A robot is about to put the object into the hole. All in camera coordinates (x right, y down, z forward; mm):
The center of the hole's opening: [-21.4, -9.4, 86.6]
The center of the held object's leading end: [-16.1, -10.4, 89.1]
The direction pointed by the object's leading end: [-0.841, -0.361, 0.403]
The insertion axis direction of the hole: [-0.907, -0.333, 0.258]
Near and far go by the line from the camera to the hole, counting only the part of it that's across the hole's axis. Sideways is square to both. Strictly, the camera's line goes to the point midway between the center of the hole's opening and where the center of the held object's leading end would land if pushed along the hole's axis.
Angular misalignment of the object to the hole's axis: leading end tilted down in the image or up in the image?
up
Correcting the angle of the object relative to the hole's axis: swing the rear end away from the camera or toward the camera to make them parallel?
away
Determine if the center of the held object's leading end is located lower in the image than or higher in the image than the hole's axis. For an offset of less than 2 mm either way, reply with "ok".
higher
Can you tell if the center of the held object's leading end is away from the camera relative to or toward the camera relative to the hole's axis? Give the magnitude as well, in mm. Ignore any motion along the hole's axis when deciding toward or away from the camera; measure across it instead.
away, 3.8 mm
